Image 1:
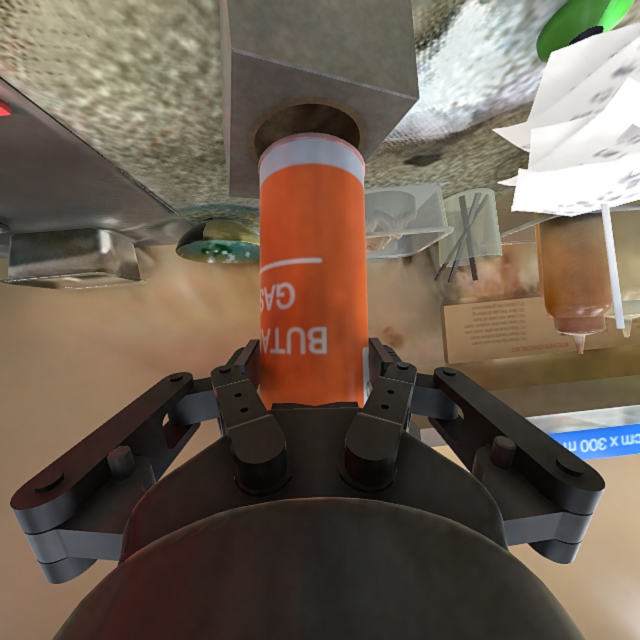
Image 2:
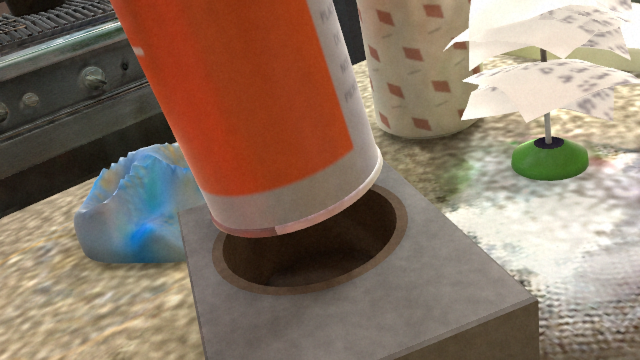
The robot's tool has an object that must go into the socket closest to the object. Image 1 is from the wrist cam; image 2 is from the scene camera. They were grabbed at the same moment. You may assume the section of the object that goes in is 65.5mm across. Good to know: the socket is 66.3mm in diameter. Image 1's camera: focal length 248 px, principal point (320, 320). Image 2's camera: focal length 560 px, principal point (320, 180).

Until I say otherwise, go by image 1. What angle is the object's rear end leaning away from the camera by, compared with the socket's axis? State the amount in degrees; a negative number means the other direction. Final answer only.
-4.8

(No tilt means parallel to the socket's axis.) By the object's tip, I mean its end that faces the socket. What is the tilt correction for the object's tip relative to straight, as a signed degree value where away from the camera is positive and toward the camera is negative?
-4.8°

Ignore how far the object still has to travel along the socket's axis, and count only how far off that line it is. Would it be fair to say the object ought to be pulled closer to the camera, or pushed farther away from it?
pushed

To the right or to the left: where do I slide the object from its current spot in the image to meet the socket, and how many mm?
To the left, 1.2 mm

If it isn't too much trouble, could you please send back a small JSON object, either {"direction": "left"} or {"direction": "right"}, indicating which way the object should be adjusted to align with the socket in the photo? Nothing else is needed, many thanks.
{"direction": "left"}
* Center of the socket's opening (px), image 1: (307, 148)
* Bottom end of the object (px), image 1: (312, 173)
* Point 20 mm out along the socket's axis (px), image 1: (310, 179)
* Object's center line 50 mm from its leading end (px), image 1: (313, 252)
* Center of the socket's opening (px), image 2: (308, 228)
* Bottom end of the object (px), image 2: (296, 184)
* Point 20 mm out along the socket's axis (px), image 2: (297, 183)
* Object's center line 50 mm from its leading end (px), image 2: (246, 55)
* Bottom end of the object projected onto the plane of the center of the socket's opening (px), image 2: (306, 224)
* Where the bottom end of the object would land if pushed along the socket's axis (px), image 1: (309, 145)

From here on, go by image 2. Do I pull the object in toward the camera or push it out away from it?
Pull it in toward the camera, 3.0 mm.

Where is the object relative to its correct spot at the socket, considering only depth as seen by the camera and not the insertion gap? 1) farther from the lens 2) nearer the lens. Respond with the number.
1
